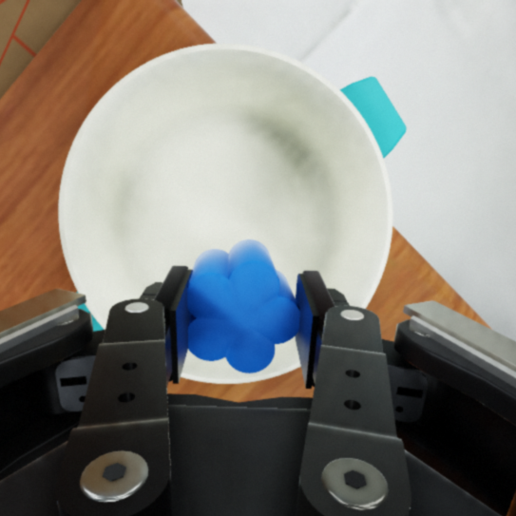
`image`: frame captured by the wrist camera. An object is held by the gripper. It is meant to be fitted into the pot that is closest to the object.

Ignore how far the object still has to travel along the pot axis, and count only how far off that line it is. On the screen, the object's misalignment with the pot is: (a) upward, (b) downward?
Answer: (b) downward

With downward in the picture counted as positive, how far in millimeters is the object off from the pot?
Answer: +23.7 mm

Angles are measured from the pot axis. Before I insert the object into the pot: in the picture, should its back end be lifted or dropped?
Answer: Lifted

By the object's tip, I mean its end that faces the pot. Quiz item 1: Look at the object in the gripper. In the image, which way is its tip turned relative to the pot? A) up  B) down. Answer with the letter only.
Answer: A
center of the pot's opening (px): x=229, y=225
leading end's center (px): x=238, y=286
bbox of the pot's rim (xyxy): [65, 50, 386, 378]
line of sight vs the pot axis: 0 degrees
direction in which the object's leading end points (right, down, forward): [-0.04, -0.33, 0.94]

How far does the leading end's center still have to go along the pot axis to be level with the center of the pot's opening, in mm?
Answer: Unclear when looking along the axis: probably 0 to 9 mm. A look from the side would settle it.
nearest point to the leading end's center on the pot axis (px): x=229, y=225
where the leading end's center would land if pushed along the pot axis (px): x=238, y=284
